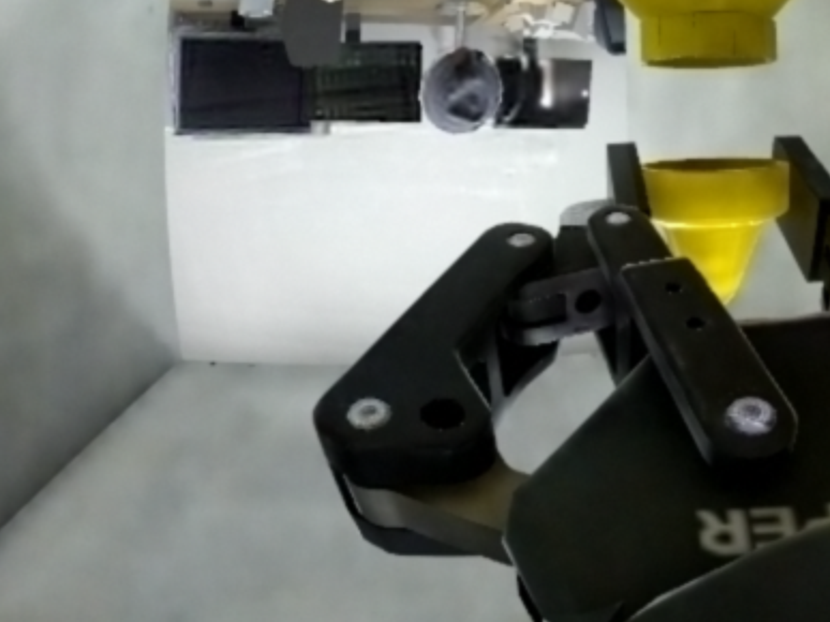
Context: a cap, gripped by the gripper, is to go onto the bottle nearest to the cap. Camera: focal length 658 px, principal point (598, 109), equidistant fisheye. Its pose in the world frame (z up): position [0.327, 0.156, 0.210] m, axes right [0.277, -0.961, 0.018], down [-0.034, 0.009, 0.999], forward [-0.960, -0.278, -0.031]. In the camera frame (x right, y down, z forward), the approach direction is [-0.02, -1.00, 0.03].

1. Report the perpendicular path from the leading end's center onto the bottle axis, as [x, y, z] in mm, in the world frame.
[5.5, 2.8, 0.0]
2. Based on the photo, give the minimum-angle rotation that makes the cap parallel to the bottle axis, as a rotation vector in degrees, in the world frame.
[-1, 1, 0]
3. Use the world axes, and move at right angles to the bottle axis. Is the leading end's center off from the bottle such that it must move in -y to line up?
No
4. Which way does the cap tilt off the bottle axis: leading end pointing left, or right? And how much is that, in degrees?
0°
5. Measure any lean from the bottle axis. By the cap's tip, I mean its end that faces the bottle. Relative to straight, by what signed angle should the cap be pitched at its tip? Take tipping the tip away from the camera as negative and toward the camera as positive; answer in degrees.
-2°
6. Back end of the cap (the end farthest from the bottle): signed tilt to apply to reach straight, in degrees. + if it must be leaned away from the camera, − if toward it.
-2°
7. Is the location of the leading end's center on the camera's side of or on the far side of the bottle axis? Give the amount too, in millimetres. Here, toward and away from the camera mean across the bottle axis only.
Can't tell exactly from this view: probably between 1 mm to the camera's side and 21 mm to the far side. A closer look or another angle would help.
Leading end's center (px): (710, 163)
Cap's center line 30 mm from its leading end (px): (712, 283)
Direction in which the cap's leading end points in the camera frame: [-0.03, -1.00, 0.00]
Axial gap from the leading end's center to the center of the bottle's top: 24 mm
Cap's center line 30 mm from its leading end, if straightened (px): (711, 284)
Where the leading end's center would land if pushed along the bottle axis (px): (708, 65)
